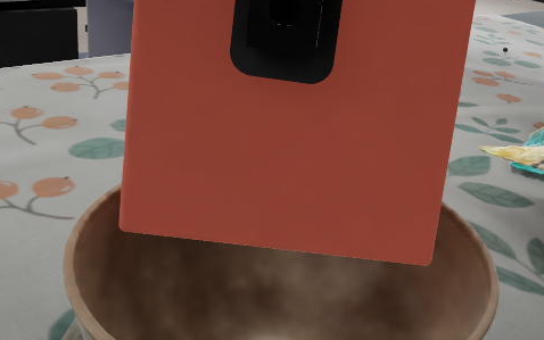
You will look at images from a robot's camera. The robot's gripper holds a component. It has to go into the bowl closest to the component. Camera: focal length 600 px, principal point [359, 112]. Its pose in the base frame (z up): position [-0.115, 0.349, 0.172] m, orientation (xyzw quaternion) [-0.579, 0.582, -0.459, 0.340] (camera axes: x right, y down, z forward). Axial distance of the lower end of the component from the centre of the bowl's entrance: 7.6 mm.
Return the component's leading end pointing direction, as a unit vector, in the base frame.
[-0.17, 0.02, -0.99]
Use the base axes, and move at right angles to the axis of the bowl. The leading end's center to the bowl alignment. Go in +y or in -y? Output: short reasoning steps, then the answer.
Move right ≈ 4.4 mm, along [-0.04, -1.00, 0.00]
Move away from the camera ≈ -8.3 mm, along [1.00, -0.04, 0.00]
y: 4.4 × -1.0 + -8.3 × -0.04 = -4.1 mm
=> -y
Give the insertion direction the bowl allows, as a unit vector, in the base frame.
[0.00, 0.00, -1.00]
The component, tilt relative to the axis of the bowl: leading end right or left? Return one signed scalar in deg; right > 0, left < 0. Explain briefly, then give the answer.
Leading end at [280, 199]
30 mm back along its center line: [291, 99]
If it were straight, that would be at [289, 103]
The difference has a component of 1.4 px right
At about 3.61 px/mm, that's 1.4 / 3.61 = 0.4 mm
Its back end leans asin(0.4 / 30) = 1° that way, so its leading end points left
=> -1
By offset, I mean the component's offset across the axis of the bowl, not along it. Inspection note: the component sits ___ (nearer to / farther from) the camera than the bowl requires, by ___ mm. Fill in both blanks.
Farther from, 8.3 mm
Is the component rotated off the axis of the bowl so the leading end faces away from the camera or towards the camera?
Towards
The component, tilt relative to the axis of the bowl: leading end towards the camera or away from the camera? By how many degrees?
Towards, 10 degrees
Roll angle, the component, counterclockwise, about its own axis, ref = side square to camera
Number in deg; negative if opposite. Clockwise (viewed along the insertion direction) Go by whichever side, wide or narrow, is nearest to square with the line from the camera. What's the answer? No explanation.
-3
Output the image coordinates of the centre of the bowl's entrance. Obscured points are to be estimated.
[291, 238]
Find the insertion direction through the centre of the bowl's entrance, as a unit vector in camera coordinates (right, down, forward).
[-0.13, 0.93, 0.35]
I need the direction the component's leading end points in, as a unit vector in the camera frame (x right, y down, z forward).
[-0.14, 0.97, 0.18]
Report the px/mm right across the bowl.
3.5
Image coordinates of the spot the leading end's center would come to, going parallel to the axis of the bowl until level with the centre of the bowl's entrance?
[277, 222]
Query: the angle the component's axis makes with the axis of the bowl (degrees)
10 degrees
